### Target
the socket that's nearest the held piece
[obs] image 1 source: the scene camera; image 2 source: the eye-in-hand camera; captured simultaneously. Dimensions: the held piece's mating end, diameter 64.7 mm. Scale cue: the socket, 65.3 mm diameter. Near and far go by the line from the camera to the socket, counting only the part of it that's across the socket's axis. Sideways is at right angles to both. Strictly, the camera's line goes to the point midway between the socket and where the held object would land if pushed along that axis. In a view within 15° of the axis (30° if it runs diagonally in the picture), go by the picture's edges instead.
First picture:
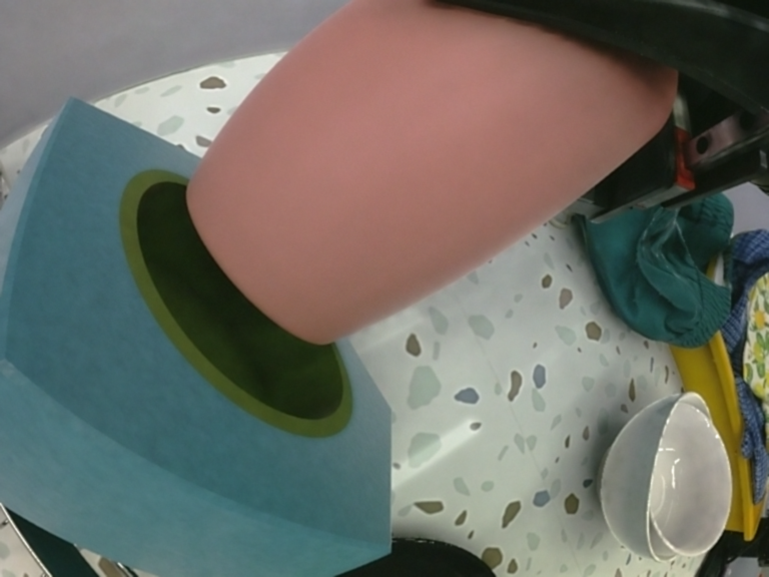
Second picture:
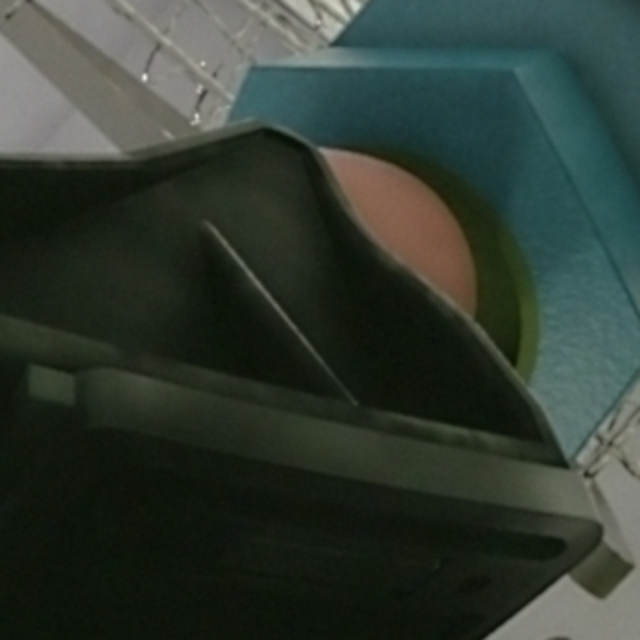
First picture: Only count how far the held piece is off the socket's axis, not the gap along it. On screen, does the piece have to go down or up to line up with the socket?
Down
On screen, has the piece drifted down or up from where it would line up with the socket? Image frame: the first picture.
Up
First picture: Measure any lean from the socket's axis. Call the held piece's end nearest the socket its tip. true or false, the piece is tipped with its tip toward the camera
true
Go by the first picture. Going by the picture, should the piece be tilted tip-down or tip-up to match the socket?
tip-up
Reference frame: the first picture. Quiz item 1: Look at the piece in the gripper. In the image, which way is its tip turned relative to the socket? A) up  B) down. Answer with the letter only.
B
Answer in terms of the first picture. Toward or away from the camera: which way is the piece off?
Away from the camera
